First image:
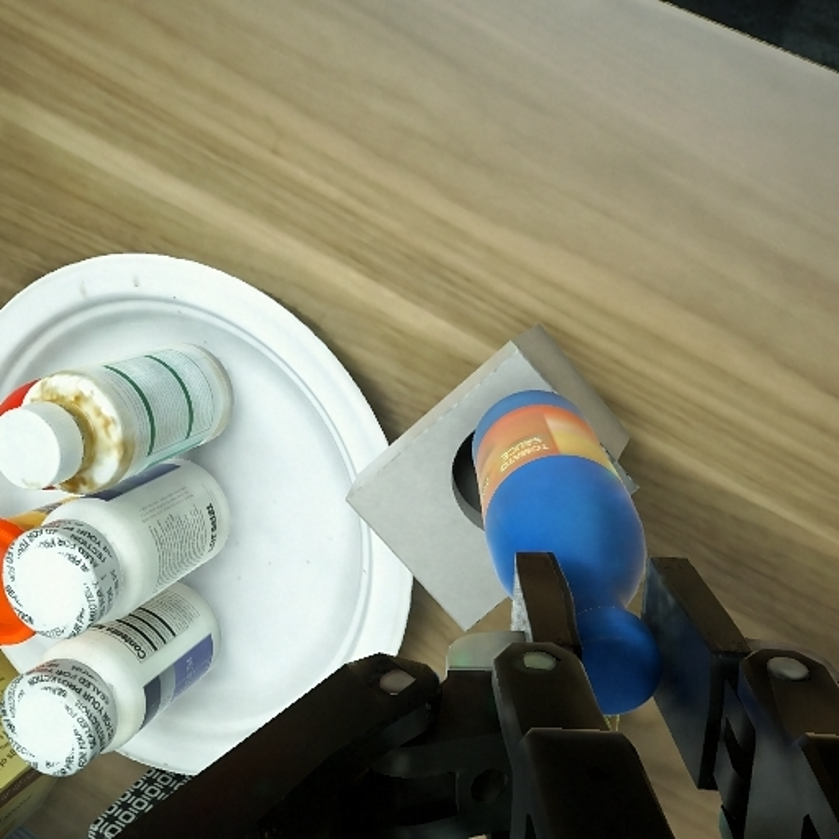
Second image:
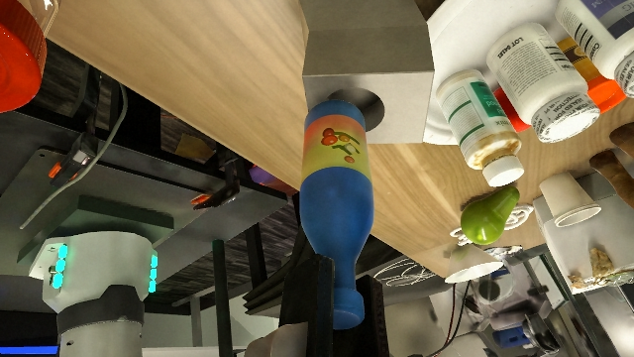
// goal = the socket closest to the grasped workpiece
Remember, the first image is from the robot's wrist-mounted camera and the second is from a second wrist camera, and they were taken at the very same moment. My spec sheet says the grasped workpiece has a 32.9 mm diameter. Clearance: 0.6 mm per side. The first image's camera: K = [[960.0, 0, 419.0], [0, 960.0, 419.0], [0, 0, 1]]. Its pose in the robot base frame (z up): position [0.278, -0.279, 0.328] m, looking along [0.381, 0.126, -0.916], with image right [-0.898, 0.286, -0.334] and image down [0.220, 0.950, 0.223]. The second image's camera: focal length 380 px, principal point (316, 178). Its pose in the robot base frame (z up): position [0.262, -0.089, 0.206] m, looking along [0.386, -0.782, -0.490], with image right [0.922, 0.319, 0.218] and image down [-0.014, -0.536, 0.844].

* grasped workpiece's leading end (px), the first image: (532, 447)
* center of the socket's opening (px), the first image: (513, 478)
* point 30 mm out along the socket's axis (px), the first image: (520, 503)
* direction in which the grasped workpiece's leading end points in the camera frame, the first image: [-0.01, -0.31, 0.95]
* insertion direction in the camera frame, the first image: [0.04, -0.14, 0.99]
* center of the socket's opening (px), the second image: (352, 112)
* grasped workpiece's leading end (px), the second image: (334, 124)
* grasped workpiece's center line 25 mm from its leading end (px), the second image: (335, 155)
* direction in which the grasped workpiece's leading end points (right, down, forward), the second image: [0.02, -0.70, 0.71]
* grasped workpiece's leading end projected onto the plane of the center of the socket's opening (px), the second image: (334, 117)
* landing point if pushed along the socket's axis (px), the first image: (531, 444)

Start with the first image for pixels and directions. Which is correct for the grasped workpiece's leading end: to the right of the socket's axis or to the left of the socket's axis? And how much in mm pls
5 mm right

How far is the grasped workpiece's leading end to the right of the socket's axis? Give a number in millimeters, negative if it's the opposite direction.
+5

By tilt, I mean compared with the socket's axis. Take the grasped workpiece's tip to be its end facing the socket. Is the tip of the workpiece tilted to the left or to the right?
The tip is tilted to the left.

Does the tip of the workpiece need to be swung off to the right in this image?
Yes.

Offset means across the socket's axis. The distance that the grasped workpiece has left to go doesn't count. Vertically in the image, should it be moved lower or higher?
Lower

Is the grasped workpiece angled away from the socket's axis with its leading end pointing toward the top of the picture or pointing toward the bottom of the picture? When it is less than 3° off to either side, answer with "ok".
up

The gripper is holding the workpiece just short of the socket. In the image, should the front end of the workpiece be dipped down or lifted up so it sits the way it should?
down
